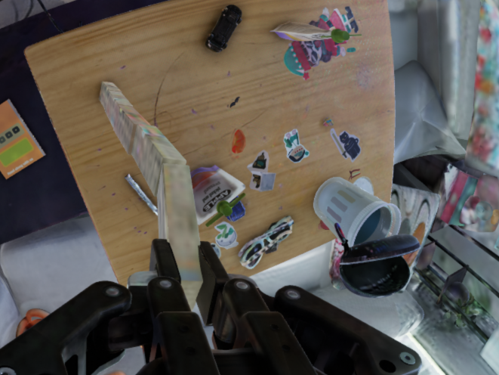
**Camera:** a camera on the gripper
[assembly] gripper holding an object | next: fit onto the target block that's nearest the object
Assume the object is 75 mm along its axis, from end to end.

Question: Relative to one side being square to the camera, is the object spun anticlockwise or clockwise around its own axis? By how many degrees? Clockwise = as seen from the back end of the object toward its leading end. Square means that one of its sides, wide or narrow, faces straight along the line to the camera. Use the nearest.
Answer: Clockwise, 12 degrees
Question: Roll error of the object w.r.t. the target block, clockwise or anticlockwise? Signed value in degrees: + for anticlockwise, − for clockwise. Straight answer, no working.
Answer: 8
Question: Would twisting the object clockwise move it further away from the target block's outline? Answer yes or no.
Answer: No
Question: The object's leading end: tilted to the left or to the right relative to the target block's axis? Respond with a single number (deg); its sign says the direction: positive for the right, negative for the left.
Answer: 11
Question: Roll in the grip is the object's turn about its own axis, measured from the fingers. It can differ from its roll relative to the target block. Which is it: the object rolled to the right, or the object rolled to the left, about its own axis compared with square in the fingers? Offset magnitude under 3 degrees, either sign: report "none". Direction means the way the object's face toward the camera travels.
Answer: none
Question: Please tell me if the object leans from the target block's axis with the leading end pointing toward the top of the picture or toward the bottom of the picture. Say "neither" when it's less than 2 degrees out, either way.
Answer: Up
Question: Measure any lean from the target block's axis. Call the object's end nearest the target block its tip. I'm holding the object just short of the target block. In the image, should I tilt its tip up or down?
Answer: Down
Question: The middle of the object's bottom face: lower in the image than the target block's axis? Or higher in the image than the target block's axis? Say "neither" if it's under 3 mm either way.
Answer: neither
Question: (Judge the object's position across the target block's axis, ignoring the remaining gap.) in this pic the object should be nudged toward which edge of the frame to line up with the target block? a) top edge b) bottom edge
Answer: b
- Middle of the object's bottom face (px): [172, 181]
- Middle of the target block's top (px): [170, 178]
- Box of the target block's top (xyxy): [153, 157, 187, 199]
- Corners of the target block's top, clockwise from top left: [162, 157], [187, 160], [177, 199], [153, 197]
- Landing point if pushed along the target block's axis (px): [168, 176]
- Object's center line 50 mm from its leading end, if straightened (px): [203, 225]
